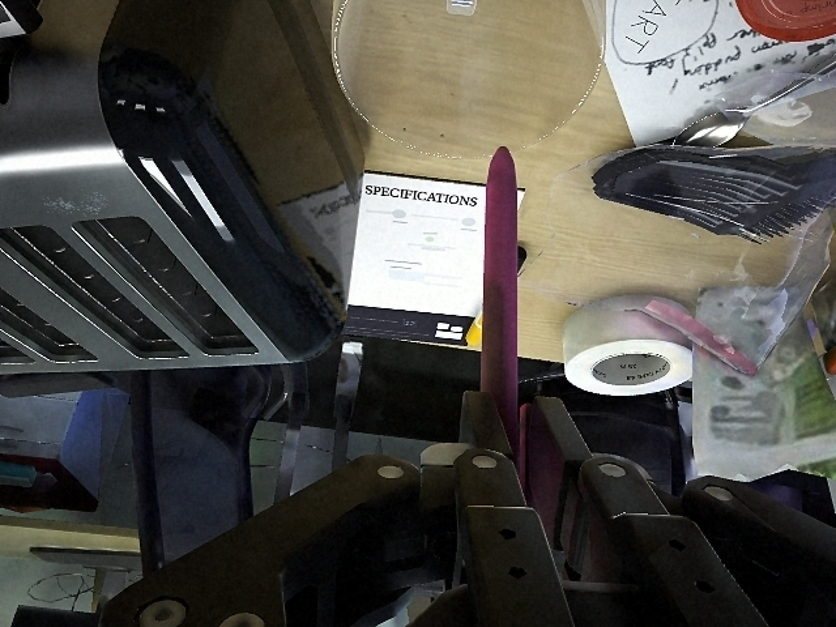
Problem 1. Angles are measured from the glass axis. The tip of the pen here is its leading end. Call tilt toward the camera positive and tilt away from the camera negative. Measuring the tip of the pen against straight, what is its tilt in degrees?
+5.0°

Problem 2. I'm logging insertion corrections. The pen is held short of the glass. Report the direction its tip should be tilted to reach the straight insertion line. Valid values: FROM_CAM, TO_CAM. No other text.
FROM_CAM

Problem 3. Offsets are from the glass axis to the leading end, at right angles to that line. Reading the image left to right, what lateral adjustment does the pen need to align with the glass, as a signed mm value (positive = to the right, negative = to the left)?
-11 mm

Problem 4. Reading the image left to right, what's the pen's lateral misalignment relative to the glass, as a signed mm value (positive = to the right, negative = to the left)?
+11 mm

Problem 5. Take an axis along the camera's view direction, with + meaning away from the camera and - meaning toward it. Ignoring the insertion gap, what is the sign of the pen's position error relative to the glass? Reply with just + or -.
+

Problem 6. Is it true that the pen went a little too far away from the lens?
Yes

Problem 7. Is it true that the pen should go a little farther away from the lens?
No
